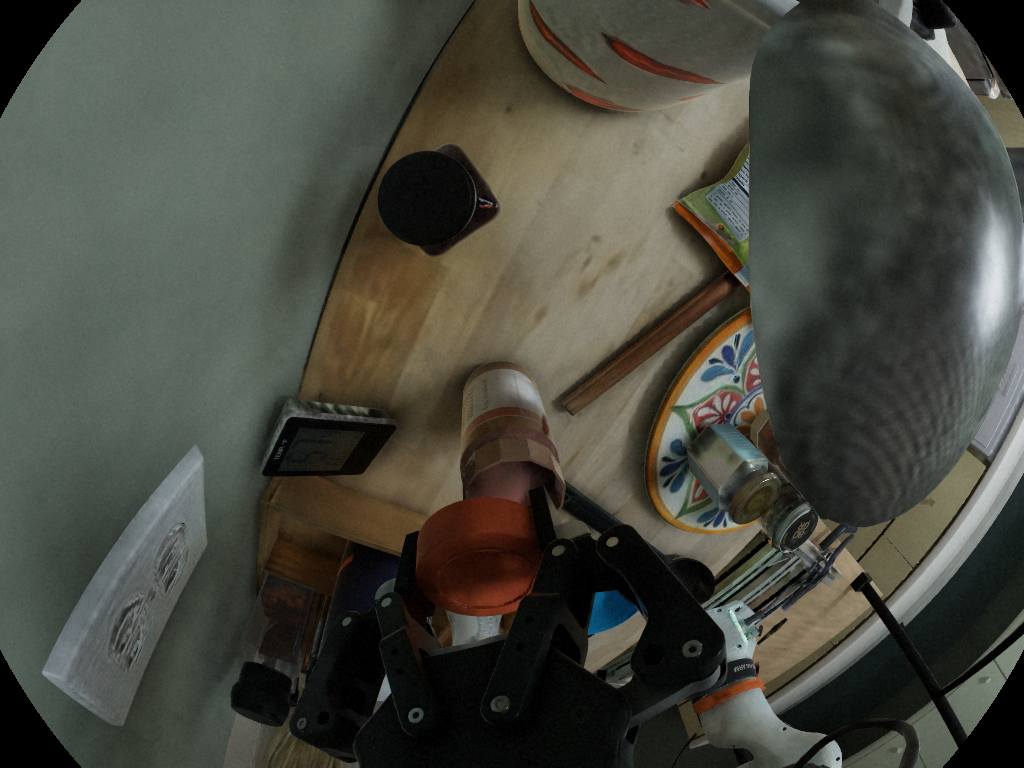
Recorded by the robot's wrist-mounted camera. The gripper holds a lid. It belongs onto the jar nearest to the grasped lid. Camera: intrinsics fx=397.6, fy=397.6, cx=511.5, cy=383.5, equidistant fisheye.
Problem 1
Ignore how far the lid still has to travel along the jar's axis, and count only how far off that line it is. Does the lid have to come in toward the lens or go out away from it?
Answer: in

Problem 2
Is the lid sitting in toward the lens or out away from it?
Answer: out

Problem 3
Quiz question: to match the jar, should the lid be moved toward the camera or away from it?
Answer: Toward it

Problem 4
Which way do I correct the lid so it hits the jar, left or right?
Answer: right

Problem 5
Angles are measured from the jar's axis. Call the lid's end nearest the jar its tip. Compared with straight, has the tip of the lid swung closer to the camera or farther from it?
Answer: farther

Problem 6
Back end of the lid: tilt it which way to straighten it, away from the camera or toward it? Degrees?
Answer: Away from the camera, 3°

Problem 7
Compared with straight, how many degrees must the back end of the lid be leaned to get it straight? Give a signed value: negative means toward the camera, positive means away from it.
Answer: +3°
